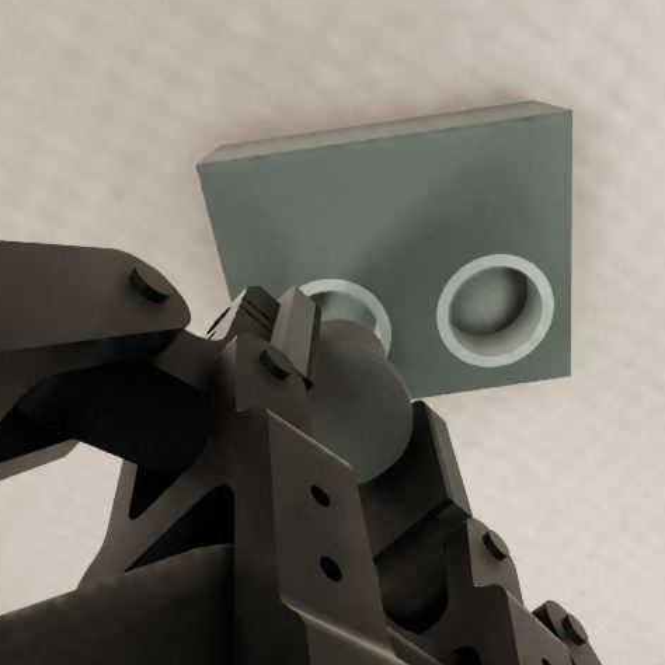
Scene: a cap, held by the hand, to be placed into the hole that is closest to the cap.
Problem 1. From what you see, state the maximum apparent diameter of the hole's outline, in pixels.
96

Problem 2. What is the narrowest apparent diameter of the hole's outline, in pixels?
88

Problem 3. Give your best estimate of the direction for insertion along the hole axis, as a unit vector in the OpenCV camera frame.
[-0.07, -0.48, 0.87]

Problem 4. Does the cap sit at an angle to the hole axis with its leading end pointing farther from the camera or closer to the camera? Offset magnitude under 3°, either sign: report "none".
none

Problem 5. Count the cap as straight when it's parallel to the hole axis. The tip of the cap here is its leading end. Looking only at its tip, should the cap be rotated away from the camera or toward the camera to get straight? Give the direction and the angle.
Away from the camera, 2.4°

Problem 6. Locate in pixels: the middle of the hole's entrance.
(332, 336)

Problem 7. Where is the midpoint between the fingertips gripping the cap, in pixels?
(337, 399)

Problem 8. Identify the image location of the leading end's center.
(339, 360)

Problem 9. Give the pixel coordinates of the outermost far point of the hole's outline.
(332, 379)

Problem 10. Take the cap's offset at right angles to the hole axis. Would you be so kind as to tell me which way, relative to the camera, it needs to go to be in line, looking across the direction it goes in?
Away from the camera

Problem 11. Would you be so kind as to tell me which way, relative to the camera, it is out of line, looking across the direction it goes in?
Toward the camera

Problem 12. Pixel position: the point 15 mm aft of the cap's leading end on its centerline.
(336, 392)

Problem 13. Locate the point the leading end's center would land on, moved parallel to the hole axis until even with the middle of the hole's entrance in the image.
(339, 330)

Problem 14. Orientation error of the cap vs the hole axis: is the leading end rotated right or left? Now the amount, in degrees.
2.9° right

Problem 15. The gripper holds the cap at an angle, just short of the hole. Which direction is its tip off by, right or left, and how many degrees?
Right, 2.9 degrees

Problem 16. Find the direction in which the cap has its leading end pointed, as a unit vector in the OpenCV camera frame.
[-0.02, -0.52, 0.85]

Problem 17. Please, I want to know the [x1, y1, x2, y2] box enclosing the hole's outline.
[284, 290, 379, 379]

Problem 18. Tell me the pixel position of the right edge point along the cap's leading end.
(387, 362)

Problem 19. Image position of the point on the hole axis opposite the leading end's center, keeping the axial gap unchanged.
(331, 366)
